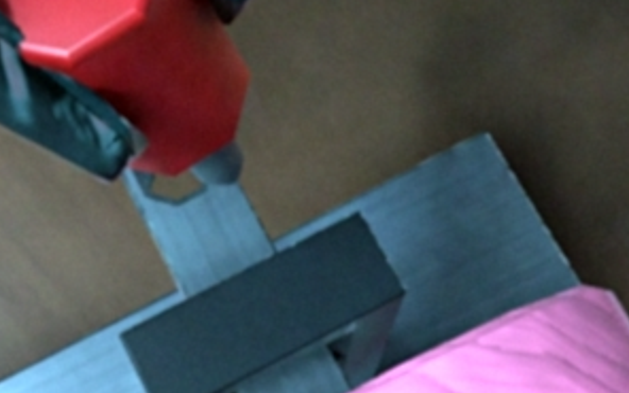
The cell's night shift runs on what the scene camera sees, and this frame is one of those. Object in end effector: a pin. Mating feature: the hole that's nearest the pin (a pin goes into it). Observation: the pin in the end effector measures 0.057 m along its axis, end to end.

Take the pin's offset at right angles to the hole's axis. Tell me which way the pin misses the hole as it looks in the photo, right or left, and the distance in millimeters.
Right, 5.8 millimeters
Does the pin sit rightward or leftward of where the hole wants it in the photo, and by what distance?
Rightward, 5.8 mm
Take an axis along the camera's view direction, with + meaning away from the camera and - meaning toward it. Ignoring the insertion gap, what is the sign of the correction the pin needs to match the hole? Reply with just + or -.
+
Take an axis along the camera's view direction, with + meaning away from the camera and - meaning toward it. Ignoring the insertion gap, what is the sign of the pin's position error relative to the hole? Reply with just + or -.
-
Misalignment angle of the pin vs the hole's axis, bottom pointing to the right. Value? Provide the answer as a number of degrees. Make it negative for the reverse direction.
10
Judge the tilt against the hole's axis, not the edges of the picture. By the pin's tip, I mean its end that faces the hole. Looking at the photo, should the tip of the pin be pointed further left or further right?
It should be pointed further left.
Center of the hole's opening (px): (174, 165)
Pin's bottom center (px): (229, 175)
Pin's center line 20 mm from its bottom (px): (185, 119)
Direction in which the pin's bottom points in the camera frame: [0.18, 0.31, 0.93]
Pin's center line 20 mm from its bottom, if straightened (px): (221, 112)
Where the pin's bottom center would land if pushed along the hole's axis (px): (230, 181)
